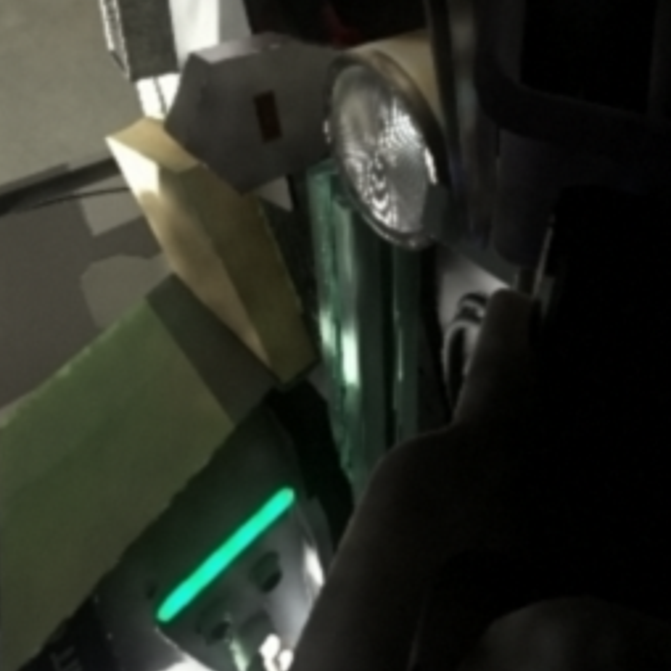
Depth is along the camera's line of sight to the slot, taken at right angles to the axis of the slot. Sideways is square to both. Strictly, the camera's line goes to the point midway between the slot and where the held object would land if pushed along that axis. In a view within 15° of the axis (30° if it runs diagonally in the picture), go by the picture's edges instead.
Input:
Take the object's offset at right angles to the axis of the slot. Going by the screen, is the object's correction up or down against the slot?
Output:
The correction is down on the screen.
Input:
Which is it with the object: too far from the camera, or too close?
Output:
Too close to the camera, 4.8 mm.
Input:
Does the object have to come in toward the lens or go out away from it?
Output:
out
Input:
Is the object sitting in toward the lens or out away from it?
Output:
in
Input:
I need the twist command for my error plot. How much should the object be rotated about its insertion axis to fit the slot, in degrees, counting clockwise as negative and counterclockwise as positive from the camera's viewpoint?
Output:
23°
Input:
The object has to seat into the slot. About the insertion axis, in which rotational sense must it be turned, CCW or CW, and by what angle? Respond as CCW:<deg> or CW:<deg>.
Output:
CCW:23
